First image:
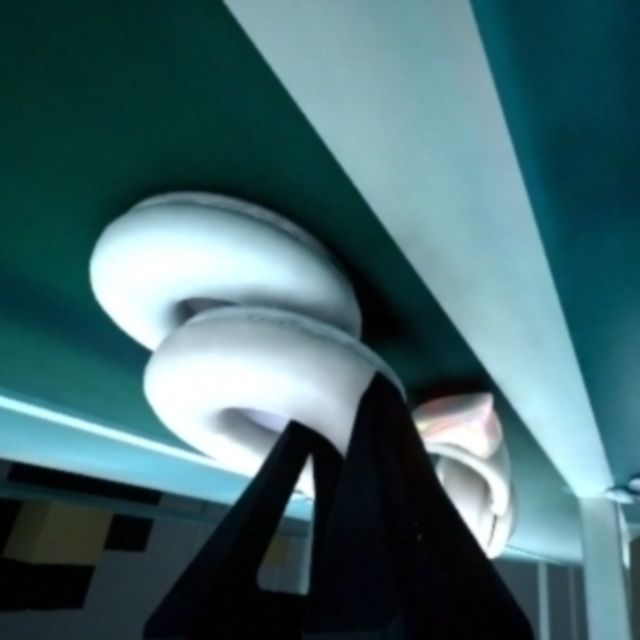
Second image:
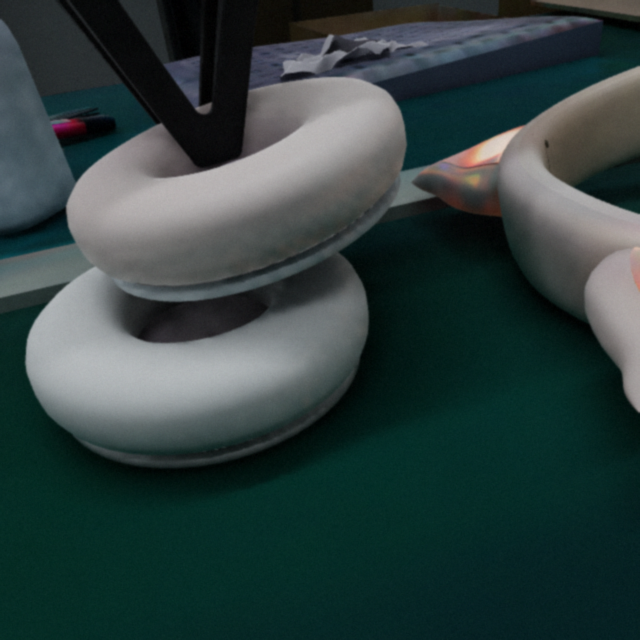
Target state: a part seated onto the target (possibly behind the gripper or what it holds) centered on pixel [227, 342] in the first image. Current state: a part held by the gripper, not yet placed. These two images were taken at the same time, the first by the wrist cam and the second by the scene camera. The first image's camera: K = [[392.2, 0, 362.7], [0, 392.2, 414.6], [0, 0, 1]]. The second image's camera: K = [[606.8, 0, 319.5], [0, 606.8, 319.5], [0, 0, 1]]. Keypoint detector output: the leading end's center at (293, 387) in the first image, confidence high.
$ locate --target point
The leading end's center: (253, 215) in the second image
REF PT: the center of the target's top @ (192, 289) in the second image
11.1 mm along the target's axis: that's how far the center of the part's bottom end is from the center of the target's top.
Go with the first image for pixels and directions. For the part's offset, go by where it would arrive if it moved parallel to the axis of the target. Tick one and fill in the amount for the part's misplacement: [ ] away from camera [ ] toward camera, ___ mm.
Away from camera, 2.0 mm
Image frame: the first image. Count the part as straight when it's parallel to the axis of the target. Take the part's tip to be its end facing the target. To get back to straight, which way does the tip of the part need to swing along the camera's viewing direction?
Toward the camera
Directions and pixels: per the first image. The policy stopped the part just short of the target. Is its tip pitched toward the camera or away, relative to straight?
Its tip is pitched away from the camera.
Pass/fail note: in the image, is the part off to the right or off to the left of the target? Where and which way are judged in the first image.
Off to the right
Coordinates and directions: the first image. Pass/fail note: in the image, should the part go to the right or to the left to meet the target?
To the left
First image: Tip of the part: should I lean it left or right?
Left.
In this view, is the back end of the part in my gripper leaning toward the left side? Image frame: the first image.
Yes
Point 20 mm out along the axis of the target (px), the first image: (214, 390)
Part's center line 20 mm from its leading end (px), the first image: (278, 432)
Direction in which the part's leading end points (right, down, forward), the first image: [0.20, -0.86, 0.47]
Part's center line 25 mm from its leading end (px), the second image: (223, 134)
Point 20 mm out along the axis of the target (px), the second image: (176, 222)
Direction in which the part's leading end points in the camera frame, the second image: [0.27, 0.79, 0.55]
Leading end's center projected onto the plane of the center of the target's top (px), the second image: (259, 248)
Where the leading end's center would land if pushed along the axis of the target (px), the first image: (298, 362)
